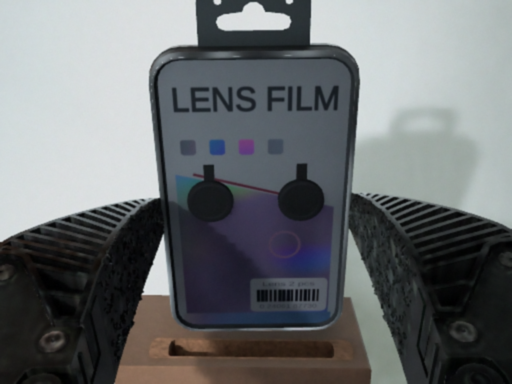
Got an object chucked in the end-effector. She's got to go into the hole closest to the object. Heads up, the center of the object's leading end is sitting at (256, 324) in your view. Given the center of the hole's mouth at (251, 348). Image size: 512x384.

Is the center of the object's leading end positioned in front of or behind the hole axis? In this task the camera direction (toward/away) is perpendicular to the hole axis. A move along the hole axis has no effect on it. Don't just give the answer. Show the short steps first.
Leading end at (256, 324), hole at (251, 348)
Gap along the axis ≈ 11.3 mm
Pushed straight in, it lands at (256, 353)
Its miss has a component of 4.6 px toward the viewer
Scale that way ≈ 1.73 px/mm
Offset = 4.6 / 1.73 = 2.7 mm
=> In front

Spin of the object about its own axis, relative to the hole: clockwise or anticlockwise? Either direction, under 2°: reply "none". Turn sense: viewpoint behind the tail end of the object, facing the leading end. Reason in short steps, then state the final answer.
Across its leading end, its midline runs from (185, 325) to (327, 323)
Matched to the hole, that would run from (186, 324) to (327, 324)
So it's rolled about 1° anticlockwise
=> none

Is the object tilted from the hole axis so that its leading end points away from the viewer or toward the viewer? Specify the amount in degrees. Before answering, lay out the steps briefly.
If it were straight, the object would be seen about 58° from end-on
It's seen about 49° from end-on
Its tail end leans 58 - 49 = 9° toward the viewer, so its leading end points away from the viewer
=> Away, 9°

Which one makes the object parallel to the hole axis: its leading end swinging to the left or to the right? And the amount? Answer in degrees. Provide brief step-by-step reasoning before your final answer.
Leading end at (256, 324)
50 mm back along its center line: (255, 191)
If it were straight, that would be at (258, 181)
The difference has a component of 2.9 px to the left
At about 3.37 px/mm, that's 2.9 / 3.37 = 0.9 mm
Its tail end leans asin(0.9 / 50) = 1° that way, so its leading end points to the right
=> Left, 1°
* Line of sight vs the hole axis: 56°
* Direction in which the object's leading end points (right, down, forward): [0.01, 0.88, 0.48]
